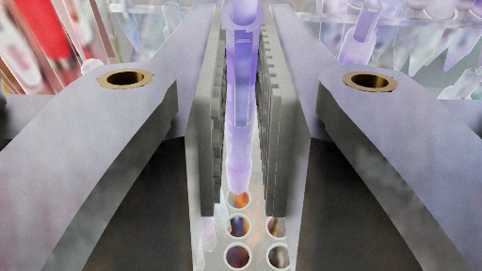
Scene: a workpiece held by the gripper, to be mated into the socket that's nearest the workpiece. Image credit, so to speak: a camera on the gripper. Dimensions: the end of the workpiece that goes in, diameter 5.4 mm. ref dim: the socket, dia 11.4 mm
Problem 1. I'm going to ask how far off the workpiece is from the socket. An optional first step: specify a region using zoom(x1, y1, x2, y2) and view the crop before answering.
zoom(180, 150, 280, 250)
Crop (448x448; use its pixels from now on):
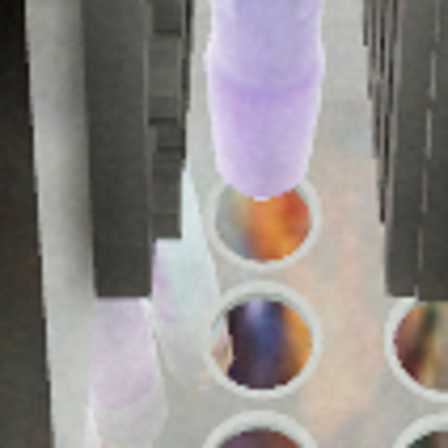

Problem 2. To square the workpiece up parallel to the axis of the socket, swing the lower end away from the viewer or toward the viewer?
toward

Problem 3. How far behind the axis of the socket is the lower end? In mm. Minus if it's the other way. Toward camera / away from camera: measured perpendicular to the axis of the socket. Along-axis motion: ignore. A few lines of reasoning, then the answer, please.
Lower end at (261, 195), socket at (263, 214)
Gap along the axis ≈ 0.7 mm
Pushed straight in, it lands at (261, 197)
Its miss has a component of 16.9 px away from the viewer
Scale that way ≈ 7.94 px/mm
Offset = 16.9 / 7.94 = 2.1 mm
=> 2.1

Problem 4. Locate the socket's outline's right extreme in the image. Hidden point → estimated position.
(312, 215)

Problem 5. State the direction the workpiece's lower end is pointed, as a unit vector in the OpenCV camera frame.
[-0.02, 0.43, 0.90]

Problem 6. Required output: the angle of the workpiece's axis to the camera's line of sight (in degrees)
17 degrees
